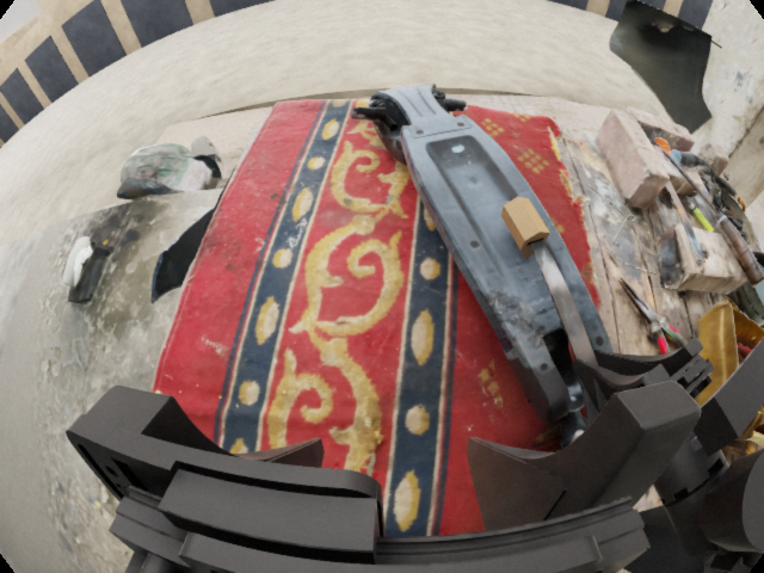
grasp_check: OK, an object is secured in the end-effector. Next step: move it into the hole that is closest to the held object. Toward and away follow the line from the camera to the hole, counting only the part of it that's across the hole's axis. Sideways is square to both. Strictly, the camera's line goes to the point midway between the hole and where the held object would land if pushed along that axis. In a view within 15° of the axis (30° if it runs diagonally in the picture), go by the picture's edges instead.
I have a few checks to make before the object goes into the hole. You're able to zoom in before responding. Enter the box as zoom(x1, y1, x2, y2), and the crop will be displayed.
zoom(480, 190, 600, 310)
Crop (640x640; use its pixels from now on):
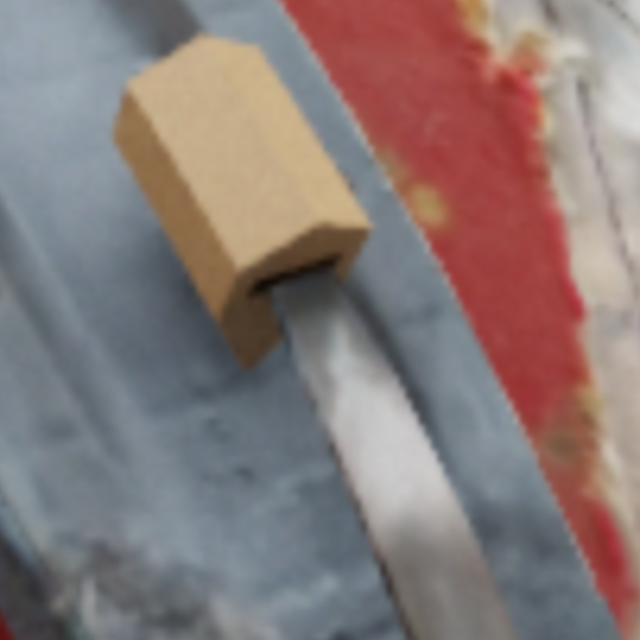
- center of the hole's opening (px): (294,275)
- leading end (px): (298,277)
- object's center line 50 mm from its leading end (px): (407,510)
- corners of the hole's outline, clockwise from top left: (253,281), (343,252), (334,270), (245,299)
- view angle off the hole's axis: 68°
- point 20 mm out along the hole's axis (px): (343,360)
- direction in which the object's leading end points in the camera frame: [-0.28, -0.90, 0.34]
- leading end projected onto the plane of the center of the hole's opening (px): (296,273)
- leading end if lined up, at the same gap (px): (297,279)
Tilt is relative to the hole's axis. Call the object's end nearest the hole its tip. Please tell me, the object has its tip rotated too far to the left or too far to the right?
Too far to the right.
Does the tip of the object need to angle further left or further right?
Further left
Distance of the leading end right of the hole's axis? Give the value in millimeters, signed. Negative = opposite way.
0
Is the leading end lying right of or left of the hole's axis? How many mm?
0 mm
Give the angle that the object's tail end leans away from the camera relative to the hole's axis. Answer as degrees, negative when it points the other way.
5
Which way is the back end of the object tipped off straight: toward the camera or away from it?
The back end is tipped away from the camera.
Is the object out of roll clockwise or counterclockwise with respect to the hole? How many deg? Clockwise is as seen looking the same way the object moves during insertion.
Hard to tell from this view: somewhere between 26° clockwise and 6° counterclockwise. A closer look or another angle would help.
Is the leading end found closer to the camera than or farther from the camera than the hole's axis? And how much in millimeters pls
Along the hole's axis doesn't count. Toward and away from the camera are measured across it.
Hard to tell from this view: probably between 8 mm closer and 6 mm farther. I'd look again from closer, or from another side.
